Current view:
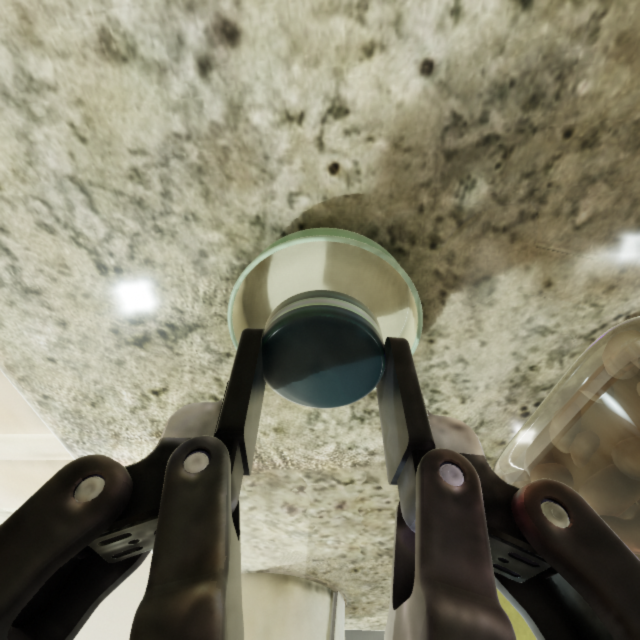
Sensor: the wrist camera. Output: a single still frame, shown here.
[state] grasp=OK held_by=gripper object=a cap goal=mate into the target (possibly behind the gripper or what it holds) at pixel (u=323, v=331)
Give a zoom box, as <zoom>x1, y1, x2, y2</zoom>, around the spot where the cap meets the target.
<zoom>170, 120, 510, 460</zoom>
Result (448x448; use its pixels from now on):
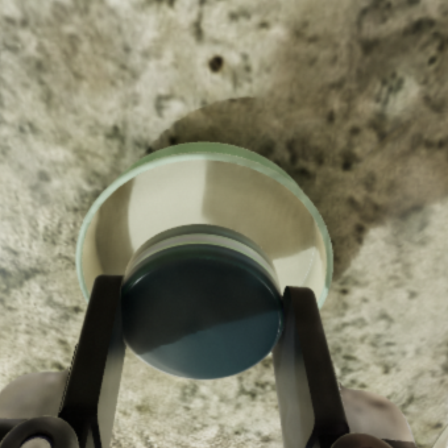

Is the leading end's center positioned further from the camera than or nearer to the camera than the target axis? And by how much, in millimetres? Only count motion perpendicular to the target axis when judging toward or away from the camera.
Nearer, 3.5 mm

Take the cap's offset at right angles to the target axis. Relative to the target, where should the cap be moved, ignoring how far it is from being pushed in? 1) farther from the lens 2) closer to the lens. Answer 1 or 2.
1

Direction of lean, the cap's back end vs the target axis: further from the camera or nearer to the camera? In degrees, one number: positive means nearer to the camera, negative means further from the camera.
-1.3

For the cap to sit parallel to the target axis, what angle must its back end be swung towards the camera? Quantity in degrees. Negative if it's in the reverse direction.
1.3
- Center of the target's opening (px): (202, 278)
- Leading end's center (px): (201, 290)
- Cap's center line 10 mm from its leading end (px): (199, 316)
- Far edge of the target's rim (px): (197, 365)
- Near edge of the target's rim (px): (210, 159)
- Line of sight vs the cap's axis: 37.7°
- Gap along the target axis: 10.5 mm
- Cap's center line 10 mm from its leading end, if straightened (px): (199, 315)
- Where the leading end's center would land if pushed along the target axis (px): (202, 268)
